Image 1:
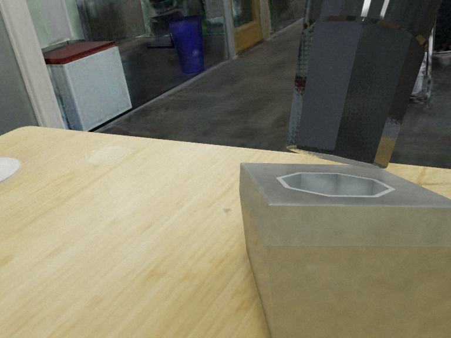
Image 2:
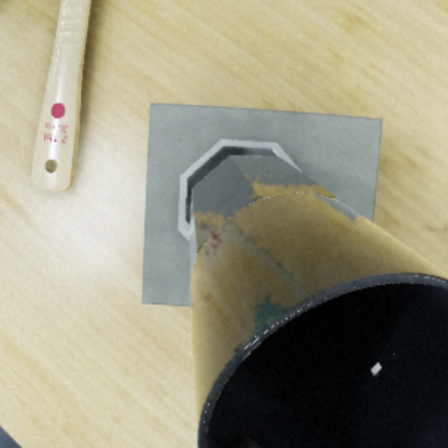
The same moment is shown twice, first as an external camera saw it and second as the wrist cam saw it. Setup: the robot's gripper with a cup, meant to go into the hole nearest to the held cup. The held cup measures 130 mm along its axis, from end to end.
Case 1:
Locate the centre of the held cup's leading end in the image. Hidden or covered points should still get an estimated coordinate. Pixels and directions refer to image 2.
[248, 211]
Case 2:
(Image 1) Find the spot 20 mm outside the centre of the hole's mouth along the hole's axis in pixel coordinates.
[336, 146]
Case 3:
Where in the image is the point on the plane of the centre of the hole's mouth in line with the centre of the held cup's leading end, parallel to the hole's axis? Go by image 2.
[246, 205]
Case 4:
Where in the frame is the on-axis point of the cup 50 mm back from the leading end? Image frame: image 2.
[279, 265]
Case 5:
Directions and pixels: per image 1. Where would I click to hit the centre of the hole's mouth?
[333, 183]
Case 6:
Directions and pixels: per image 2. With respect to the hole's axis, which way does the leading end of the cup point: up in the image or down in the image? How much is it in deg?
up, 12°
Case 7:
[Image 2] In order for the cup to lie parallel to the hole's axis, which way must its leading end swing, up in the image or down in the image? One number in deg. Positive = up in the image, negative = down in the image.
-12
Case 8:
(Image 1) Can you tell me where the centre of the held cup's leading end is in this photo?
[334, 159]
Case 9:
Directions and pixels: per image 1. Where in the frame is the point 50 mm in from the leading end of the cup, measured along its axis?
[355, 68]
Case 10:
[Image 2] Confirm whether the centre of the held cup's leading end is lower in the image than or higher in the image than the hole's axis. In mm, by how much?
0 mm
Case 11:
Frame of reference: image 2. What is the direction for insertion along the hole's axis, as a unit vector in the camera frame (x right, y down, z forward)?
[0.00, -0.16, 0.99]
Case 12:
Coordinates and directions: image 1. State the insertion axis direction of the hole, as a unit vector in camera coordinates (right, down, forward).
[-0.04, 0.98, 0.19]
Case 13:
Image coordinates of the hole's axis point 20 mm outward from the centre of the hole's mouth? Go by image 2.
[248, 215]
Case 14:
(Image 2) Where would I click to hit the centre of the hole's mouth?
[245, 206]
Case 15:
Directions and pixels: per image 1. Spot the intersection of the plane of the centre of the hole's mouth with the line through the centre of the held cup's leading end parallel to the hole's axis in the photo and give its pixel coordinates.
[332, 183]
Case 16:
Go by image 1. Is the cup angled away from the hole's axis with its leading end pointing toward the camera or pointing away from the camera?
toward
